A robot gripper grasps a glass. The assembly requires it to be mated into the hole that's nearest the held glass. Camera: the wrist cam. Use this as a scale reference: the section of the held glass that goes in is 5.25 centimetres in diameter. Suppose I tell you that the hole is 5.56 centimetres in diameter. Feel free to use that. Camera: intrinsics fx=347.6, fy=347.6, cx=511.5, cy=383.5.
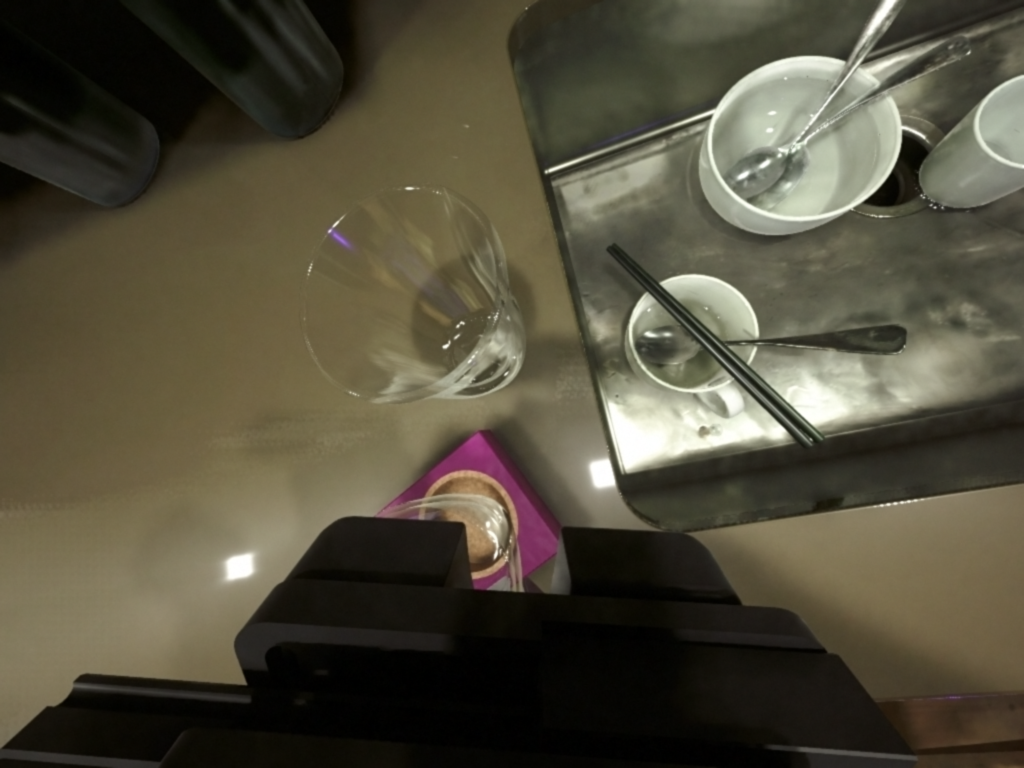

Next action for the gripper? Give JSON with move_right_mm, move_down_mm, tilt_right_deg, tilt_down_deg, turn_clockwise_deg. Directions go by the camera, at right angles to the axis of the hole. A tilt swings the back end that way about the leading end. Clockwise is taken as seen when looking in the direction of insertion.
{"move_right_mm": -6.5, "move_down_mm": -4.4, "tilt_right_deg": -3, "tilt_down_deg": -3, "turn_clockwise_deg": 0}
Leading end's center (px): (476, 532)
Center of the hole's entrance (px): (466, 523)
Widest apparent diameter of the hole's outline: 97 px
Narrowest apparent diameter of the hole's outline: 87 px
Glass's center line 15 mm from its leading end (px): (469, 542)
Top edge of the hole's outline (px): (467, 476)
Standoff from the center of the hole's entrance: 1 mm
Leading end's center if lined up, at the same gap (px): (466, 524)
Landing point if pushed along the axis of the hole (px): (476, 532)
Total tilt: 4°
